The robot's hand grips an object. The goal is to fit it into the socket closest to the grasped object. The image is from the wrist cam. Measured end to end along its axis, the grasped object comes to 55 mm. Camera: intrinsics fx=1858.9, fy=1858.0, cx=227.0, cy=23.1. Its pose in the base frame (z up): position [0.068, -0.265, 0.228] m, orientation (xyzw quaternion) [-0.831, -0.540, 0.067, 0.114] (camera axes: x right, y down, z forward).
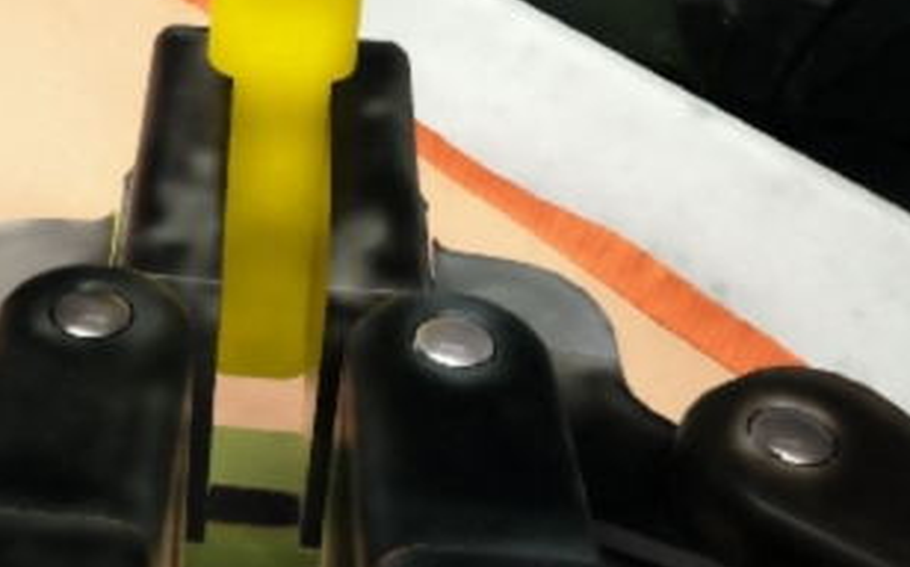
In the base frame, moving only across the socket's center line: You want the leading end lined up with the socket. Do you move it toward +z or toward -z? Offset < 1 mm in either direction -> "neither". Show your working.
Move to the right ≈ -0.2 mm, along [0.49, 0.87, 0.02]
Move away from the viewer ≈ -0.1 mm, along [-0.23, 0.15, -0.96]
z: -0.2 × 0.02 + -0.1 × -0.96 = 0.1 mm
Answer: neither

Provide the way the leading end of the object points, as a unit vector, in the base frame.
[0.61, -0.33, -0.72]

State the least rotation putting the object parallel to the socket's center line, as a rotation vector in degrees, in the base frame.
[-15, -26, -1]

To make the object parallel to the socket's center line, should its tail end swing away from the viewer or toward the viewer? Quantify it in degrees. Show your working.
If it were straight, the object would be seen about 79° from end-on
It's seen about 49° from end-on
Its tail end leans 79 - 49 = 30° toward the viewer, so its leading end points away from the viewer
Answer: away, 30°
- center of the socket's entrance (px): (241, 505)
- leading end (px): (256, 358)
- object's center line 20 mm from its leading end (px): (272, 169)
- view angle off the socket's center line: 75°
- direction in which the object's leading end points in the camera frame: [-0.06, 0.86, 0.51]

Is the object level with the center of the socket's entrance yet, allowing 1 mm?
no
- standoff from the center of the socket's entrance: 12.8 mm
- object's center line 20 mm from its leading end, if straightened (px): (276, 128)
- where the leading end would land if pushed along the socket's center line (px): (242, 505)
